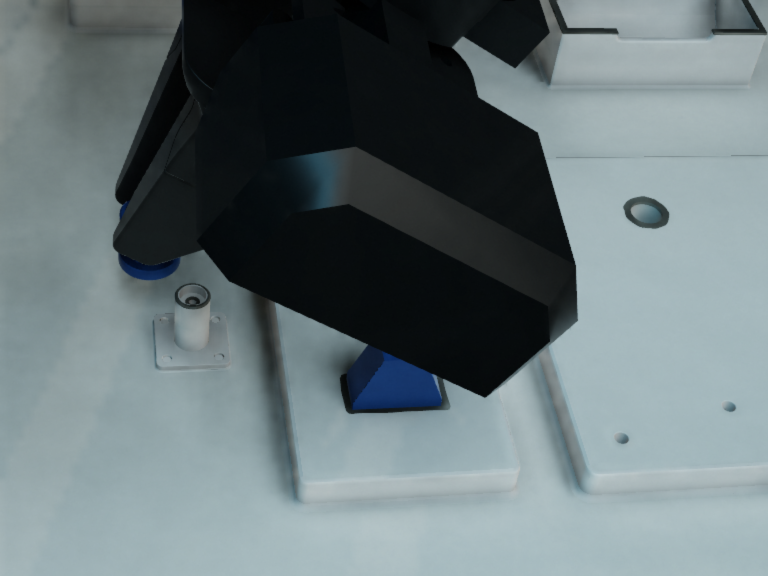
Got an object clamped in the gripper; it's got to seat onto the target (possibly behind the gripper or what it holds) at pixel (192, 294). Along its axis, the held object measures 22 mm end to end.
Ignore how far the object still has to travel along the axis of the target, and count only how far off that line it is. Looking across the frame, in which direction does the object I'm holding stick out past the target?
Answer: To the left.

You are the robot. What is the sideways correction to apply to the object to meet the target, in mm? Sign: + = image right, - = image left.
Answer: +10.2 mm

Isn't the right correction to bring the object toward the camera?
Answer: Yes
